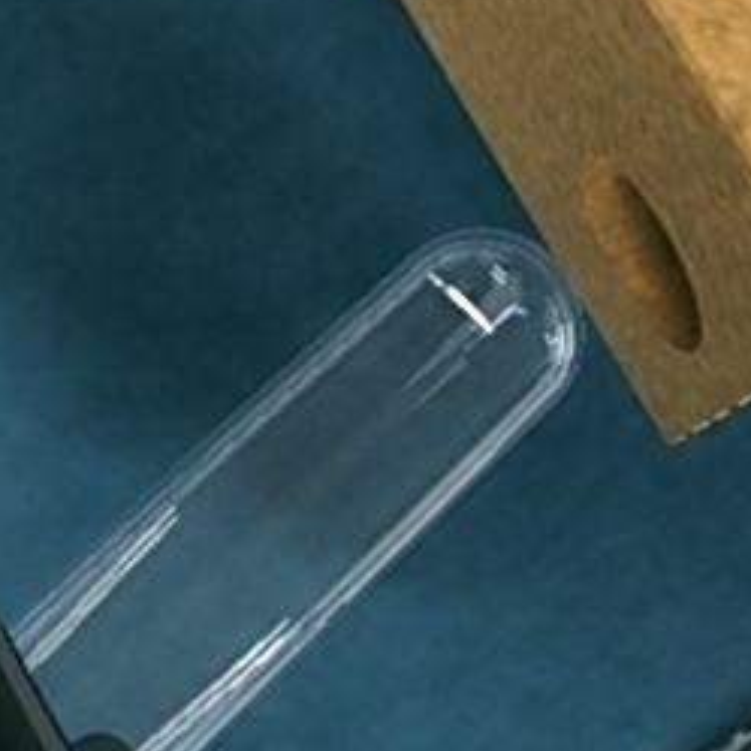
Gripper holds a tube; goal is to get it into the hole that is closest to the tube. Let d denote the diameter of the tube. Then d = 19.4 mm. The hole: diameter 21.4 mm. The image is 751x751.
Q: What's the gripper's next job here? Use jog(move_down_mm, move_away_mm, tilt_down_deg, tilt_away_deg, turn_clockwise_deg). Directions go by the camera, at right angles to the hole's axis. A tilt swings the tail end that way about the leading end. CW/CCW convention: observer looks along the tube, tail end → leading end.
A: jog(3.0, -5.2, -13, 14, 0)
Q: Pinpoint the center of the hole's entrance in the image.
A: (638, 254)
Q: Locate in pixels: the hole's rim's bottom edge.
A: (691, 352)
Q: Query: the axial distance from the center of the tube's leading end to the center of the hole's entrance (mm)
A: 7.1
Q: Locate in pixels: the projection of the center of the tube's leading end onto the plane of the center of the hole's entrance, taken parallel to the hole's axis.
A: (610, 235)
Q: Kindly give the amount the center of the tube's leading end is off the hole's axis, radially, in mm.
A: 6.0
